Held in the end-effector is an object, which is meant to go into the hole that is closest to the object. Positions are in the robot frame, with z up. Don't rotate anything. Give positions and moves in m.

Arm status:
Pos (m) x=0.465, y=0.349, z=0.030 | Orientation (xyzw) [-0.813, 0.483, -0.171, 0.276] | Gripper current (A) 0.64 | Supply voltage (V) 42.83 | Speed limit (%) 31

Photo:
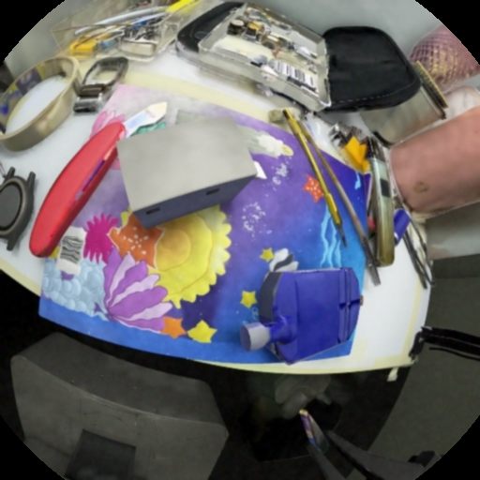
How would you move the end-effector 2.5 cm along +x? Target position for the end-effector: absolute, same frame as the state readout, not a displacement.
x=0.490, y=0.349, z=0.030
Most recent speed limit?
31%
